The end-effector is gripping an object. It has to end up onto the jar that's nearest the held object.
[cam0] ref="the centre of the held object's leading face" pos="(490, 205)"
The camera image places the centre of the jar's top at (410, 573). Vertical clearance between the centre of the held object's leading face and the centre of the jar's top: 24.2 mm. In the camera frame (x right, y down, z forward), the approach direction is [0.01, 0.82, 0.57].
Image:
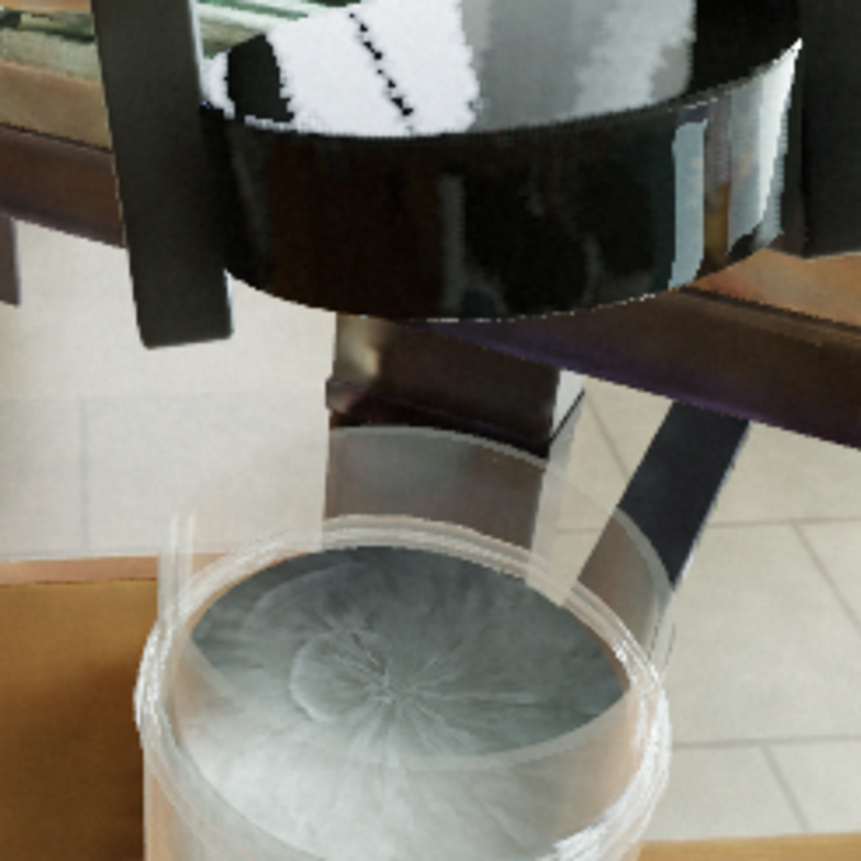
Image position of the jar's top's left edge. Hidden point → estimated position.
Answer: (161, 538)
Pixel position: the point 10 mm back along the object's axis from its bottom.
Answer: (483, 79)
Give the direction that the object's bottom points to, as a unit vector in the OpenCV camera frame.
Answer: [0.15, 0.89, 0.44]
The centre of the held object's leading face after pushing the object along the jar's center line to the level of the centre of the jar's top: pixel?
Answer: (458, 454)
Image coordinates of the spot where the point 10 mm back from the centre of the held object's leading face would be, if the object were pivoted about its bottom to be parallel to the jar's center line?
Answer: (505, 83)
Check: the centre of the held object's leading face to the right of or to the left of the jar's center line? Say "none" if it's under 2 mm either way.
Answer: right
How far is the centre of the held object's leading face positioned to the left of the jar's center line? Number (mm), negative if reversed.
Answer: -3
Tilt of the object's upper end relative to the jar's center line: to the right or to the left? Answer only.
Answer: left
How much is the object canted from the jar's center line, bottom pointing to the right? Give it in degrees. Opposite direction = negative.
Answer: 9.4
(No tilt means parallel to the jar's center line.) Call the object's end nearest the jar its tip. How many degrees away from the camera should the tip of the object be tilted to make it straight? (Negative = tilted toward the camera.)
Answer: 6.4°
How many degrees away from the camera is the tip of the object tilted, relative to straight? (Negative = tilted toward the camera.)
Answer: -6.4°
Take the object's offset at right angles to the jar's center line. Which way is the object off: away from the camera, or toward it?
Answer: away
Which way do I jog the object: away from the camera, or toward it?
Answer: toward
